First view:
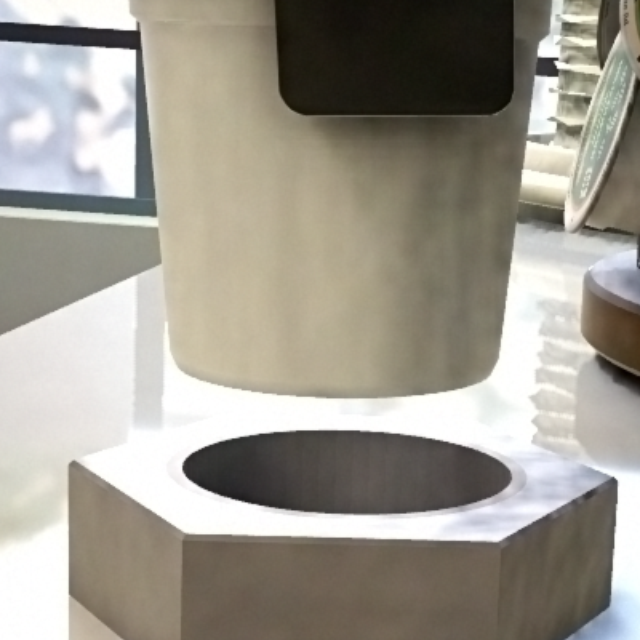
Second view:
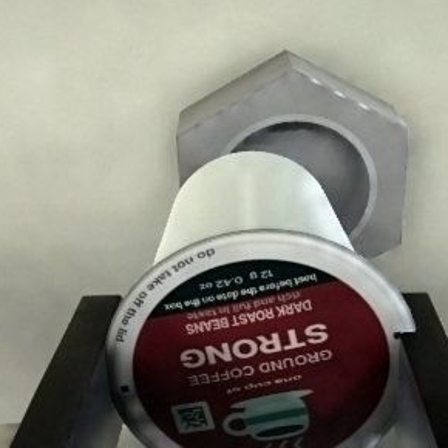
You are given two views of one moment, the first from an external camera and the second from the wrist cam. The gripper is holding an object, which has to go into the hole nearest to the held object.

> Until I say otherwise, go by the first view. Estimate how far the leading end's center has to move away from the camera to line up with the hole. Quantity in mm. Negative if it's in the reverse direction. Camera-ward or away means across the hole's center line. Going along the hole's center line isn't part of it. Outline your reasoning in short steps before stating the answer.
The first view: leading end at [336, 367], hole at [349, 468]
The second view: leading end at [250, 220], hole at [292, 193]
Let g be the gap along the axis, d the offset away from the first view's camera, and s the offset to the right in the first view
s ≈ -1.9 mm
In the first view it looks 11.3 mm out along the axis: 0.97 g + 0.26 d = 11.3
In the second view it looks -10.9 mm across the axis (right is positive): 0.98 d - 0.18 s = -10.9
Solving: g = 14.7 mm, d = -11.5 mm
Answer: 11.5

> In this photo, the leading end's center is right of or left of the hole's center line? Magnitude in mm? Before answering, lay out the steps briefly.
Leading end at [336, 367], hole at [349, 468]
Gap along the axis ≈ 14.7 mm
Pushed straight in, it lands at [331, 493]
Its miss has a component of 16.3 px left
Scale that way ≈ 8.57 px/mm
Offset = 16.3 / 8.57 = 1.9 mm
Answer: 1.9 mm left

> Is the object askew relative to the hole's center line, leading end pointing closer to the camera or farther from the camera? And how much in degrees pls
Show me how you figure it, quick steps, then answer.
If it were straight, the object would be seen about 78° from end-on
It's seen about 78° from end-on
Its back end leans 78 - 78 = 0°
Answer: 0°
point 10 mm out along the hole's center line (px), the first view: [352, 387]
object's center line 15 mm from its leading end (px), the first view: [338, 235]
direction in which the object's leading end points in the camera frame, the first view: [-0.05, 0.98, 0.21]
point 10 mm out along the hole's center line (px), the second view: [297, 214]
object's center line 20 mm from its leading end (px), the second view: [254, 274]
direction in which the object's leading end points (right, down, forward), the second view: [0.01, -0.31, 0.95]
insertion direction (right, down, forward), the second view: [0.01, -0.32, 0.95]
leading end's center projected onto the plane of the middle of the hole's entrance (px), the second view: [247, 188]

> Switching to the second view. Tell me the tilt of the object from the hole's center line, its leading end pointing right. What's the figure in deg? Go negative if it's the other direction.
0
